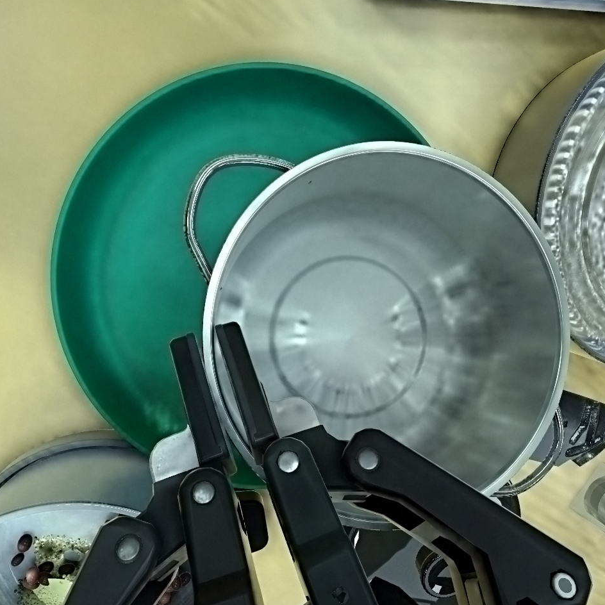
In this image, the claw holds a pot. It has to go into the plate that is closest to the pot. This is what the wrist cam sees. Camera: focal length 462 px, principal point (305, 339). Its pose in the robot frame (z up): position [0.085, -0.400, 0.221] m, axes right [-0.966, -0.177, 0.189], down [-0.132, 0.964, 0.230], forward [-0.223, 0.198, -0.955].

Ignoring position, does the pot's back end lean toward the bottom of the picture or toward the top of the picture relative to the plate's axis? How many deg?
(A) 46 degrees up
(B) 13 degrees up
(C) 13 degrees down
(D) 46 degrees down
B
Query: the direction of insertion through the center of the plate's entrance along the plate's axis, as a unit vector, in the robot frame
[0.00, 0.00, -1.00]
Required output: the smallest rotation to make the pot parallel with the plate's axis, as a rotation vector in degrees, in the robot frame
[-13, -2, 0]
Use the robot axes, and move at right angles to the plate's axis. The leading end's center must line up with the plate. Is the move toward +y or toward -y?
-y
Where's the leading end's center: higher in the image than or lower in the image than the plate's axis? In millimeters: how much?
15.4 mm lower
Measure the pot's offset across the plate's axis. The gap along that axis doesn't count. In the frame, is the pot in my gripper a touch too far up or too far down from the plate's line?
down
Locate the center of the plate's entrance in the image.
(281, 298)
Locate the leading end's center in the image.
(349, 337)
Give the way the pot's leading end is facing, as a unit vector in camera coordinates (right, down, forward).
[-0.19, 0.00, 0.98]
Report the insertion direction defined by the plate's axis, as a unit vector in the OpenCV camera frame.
[-0.19, -0.23, 0.95]
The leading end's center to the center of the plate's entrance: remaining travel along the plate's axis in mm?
Can't tell exactly from nearly end-on: probably 0 to 18 mm. A look from the side would help.
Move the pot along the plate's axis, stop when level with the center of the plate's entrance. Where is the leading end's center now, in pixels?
(341, 330)
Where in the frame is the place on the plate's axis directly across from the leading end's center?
(286, 303)
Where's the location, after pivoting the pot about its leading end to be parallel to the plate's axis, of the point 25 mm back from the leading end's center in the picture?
(368, 352)
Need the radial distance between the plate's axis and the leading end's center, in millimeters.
31.2
